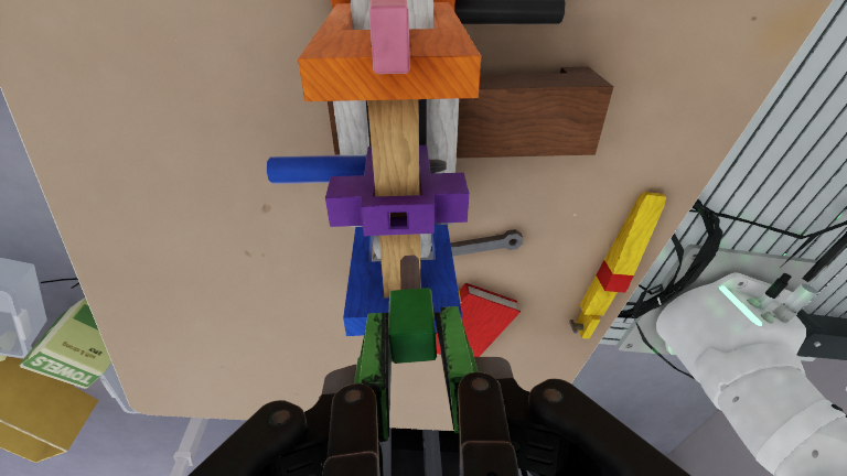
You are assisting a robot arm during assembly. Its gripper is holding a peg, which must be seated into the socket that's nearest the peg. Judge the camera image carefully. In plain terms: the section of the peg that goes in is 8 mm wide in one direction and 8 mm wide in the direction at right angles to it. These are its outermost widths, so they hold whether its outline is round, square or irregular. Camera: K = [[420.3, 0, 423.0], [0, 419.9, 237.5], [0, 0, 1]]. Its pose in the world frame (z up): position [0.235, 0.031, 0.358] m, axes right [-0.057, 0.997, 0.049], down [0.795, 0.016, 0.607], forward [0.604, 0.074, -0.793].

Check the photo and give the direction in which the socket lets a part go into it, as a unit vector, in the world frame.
[0.00, 0.00, -1.00]
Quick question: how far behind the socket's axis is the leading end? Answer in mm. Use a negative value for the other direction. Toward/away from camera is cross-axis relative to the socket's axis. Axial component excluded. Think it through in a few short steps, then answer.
Leading end at (410, 259), socket at (398, 220)
Gap along the axis ≈ 27.3 mm
Pushed straight in, it lands at (408, 224)
Its miss has a component of 3.8 px away from the viewer
Scale that way ≈ 1.64 px/mm
Offset = 3.8 / 1.64 = 2.3 mm
So: 2.3
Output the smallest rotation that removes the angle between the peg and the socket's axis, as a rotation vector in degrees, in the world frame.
[0, 4, 0]
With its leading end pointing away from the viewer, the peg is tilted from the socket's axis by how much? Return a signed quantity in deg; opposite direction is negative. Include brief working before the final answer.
Leading end at (410, 259)
50 mm back along its center line: (413, 345)
If it were straight, that would be at (413, 351)
The difference has a component of 6.1 px toward the viewer
At about 1.81 px/mm, that's 6.1 / 1.81 = 3.4 mm
Its back end leans asin(3.4 / 50) = 4° that way, so its leading end points away from the viewer
So: 4
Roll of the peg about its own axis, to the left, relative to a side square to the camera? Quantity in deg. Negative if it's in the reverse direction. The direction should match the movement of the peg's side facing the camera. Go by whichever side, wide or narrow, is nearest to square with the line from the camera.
3
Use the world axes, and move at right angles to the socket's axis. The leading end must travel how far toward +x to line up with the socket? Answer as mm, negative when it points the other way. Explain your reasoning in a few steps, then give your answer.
Move to the right ≈ -5.1 mm, along [-0.05, 1.00, 0.00]
Move away from the viewer ≈ -2.3 mm, along [1.00, 0.05, 0.00]
x: -5.1 × -0.05 + -2.3 × 1.0 = -2.0 mm
So: -2.0
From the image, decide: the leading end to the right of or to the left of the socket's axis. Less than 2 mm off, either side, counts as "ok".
right
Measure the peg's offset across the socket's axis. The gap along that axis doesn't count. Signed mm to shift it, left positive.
5.1 mm
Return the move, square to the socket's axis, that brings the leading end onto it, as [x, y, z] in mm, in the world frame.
[-2.1, -5.2, 0.0]
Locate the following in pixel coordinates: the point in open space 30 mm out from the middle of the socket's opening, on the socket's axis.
(398, 259)
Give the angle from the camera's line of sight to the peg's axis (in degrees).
36
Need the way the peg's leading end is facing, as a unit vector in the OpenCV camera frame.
[-0.05, -0.55, 0.83]
